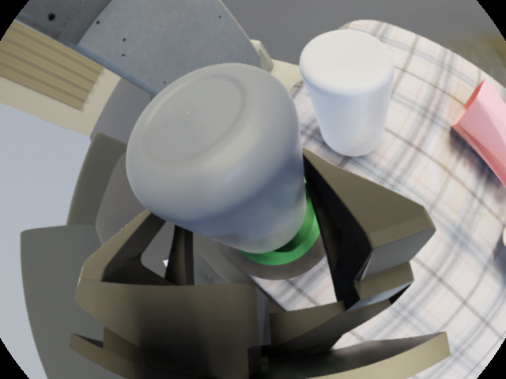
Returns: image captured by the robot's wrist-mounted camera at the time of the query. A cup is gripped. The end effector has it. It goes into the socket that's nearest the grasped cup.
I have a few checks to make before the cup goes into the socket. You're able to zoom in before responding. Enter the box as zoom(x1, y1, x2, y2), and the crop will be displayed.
zoom(60, 40, 340, 320)
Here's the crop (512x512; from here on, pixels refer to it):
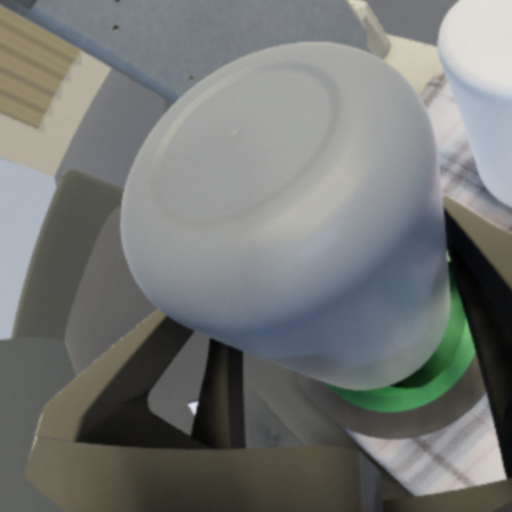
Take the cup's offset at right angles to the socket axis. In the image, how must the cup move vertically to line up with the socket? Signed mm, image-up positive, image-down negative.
-2 mm
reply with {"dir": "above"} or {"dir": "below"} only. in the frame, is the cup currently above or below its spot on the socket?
{"dir": "above"}
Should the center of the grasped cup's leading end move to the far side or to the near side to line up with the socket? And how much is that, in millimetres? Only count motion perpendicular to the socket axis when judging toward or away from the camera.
3 mm to the near side
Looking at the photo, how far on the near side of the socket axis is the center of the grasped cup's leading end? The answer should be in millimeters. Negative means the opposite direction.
-3
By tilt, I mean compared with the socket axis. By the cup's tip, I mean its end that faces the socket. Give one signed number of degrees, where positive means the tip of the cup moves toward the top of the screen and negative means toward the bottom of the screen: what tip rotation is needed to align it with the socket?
13
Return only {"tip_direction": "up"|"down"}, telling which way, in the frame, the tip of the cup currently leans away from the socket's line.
{"tip_direction": "down"}
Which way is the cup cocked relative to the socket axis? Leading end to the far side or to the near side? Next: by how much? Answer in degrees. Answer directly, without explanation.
9 deg to the far side
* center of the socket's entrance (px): [383, 313]
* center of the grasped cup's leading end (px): [362, 303]
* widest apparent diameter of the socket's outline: 163 px
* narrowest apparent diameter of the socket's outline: 151 px
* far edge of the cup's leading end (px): [289, 281]
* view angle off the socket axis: 23 deg
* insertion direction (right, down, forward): [0.45, 0.18, 0.87]
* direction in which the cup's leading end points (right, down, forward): [0.25, 0.37, 0.90]
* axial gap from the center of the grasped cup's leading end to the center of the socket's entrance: 17 mm
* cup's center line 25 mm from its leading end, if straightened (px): [333, 295]
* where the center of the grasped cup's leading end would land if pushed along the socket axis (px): [378, 307]
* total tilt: 16 deg
